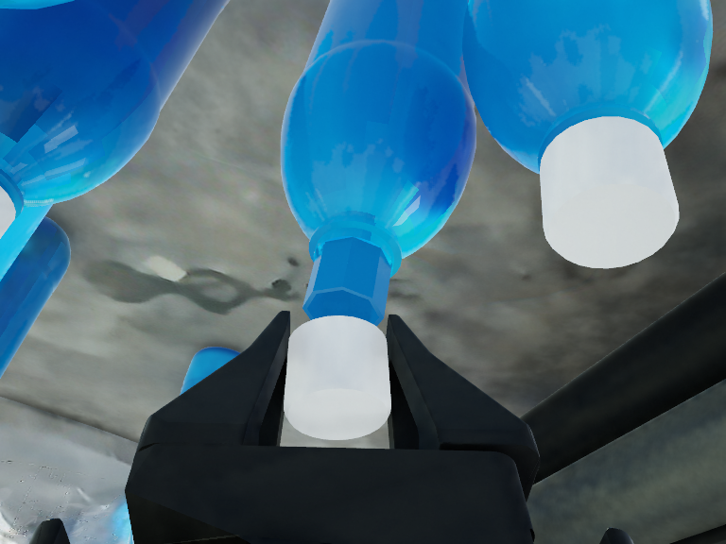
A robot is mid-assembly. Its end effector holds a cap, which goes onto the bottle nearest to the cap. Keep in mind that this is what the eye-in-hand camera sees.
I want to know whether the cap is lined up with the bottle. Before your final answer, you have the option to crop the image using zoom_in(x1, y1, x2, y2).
zoom_in(210, 250, 420, 460)
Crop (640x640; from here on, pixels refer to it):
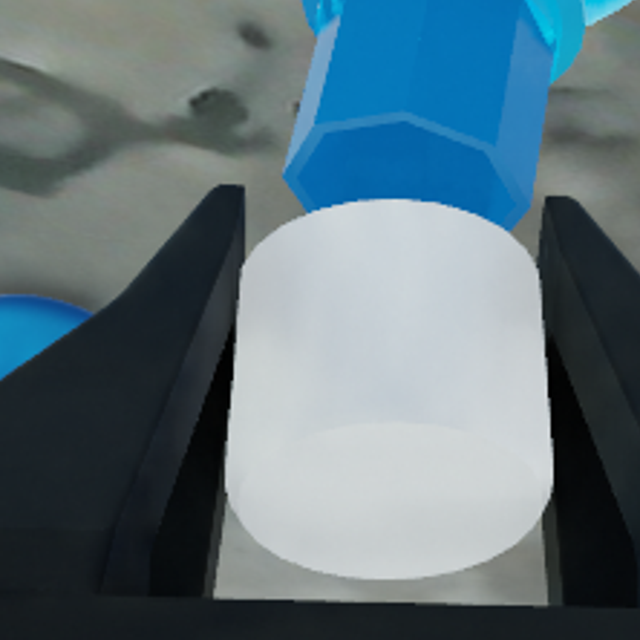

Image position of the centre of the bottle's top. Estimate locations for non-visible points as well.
(405, 191)

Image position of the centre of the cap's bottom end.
(389, 294)

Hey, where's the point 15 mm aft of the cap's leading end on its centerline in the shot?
(390, 421)

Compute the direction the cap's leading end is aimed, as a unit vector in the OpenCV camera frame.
[-0.03, -0.73, 0.68]

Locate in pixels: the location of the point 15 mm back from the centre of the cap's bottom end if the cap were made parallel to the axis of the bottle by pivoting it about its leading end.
(362, 423)

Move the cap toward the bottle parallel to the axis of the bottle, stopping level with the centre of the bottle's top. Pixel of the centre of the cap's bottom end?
(402, 229)

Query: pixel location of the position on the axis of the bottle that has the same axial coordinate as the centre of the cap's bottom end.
(391, 257)

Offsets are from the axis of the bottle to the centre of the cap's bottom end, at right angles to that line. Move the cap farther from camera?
No

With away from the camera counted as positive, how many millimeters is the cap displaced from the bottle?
6.5 mm

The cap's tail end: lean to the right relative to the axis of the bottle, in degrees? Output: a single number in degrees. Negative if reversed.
10

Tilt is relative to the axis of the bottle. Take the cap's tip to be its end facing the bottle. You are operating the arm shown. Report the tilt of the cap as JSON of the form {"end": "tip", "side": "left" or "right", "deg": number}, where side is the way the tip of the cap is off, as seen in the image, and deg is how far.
{"end": "tip", "side": "left", "deg": 10}

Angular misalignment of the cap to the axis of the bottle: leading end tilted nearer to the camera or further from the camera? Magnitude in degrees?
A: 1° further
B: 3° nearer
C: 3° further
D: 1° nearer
C

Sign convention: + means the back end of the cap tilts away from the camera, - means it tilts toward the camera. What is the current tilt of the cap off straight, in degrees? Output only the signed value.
-3

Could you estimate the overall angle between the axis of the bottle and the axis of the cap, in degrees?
10°
